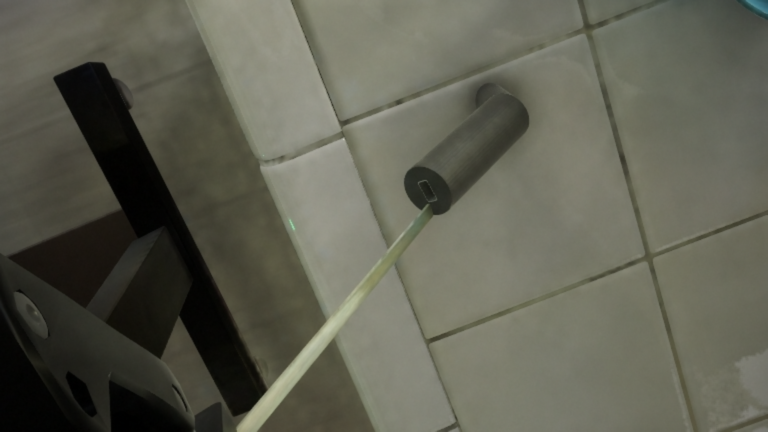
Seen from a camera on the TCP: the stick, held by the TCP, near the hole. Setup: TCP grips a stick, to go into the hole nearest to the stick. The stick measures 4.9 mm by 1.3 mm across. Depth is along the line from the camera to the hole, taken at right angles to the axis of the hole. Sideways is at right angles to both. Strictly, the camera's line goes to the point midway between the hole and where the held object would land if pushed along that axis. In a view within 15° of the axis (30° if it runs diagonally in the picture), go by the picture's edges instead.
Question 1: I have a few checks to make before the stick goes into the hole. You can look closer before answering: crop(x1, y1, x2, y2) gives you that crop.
crop(350, 170, 450, 270)
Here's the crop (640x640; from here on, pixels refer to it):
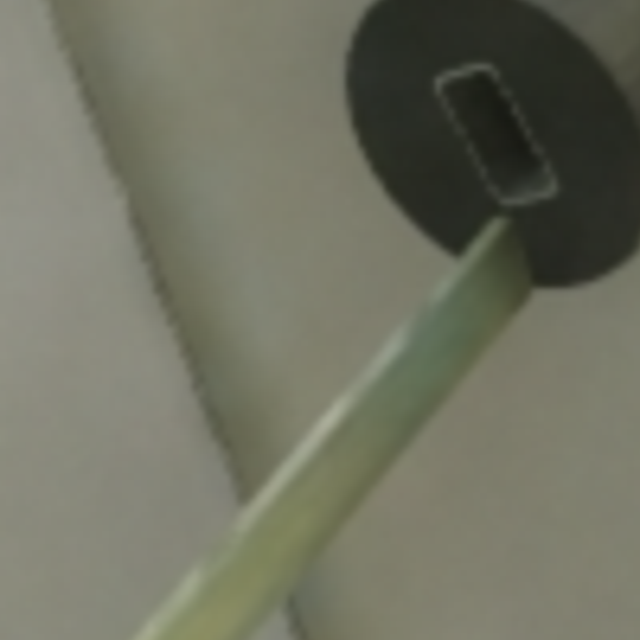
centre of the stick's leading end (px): [514, 255]
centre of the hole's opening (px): [496, 135]
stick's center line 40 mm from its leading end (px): [215, 612]
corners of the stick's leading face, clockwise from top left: [492, 216], [513, 214], [535, 294], [514, 296]
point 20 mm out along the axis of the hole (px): [294, 326]
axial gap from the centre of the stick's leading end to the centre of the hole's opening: 1.4 mm
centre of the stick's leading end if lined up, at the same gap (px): [482, 148]
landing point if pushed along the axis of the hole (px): [527, 242]
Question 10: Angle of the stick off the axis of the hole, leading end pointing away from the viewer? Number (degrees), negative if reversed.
+13
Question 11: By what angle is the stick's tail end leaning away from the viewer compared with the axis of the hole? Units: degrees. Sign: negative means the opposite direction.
-13
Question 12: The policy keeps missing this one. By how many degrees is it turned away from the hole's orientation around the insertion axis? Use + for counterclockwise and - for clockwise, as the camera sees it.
-14°
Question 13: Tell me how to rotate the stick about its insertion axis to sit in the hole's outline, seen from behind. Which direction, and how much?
Counterclockwise, 14 degrees
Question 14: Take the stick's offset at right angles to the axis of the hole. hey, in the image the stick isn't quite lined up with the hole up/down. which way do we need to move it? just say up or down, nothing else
up
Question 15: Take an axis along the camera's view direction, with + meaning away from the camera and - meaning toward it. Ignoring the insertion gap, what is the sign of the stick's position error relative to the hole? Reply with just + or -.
+
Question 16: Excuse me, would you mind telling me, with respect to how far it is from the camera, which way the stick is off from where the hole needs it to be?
Too far from the camera
